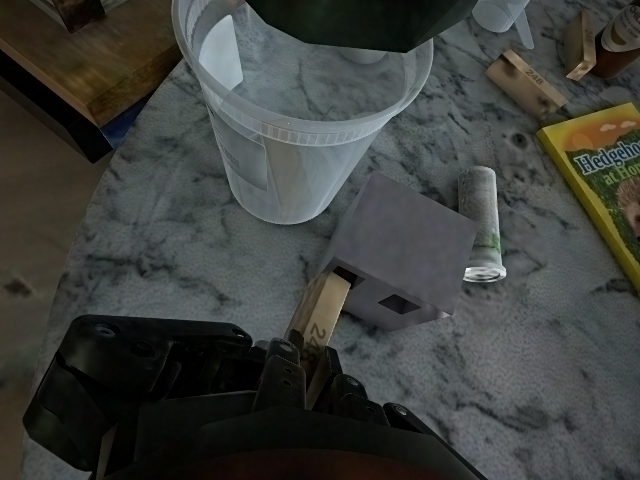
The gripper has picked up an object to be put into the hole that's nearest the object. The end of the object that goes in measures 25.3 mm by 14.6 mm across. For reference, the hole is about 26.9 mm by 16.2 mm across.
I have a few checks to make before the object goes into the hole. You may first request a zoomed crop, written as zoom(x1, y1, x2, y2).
zoom(260, 220, 400, 360)
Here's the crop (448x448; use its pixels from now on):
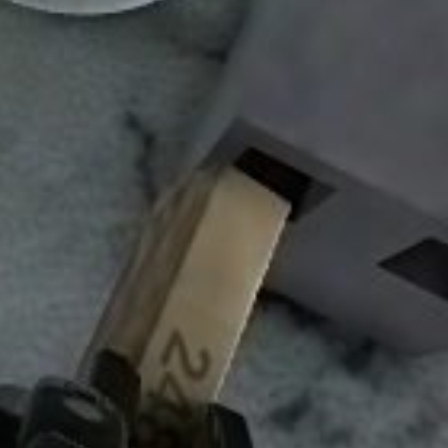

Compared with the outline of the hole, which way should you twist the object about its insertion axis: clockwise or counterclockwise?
Twist it counterclockwise.

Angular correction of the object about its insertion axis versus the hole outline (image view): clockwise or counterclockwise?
counterclockwise

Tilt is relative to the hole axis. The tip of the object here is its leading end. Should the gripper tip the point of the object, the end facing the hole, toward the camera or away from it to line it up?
Toward the camera

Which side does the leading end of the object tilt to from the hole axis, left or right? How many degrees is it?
0.6° left
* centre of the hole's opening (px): [272, 187]
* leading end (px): [223, 195]
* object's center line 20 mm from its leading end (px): [177, 299]
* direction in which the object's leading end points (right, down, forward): [0.39, -0.79, 0.48]
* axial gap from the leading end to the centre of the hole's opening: 5 mm
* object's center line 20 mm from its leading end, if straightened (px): [174, 302]
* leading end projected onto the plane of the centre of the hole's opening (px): [235, 169]
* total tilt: 5.8°
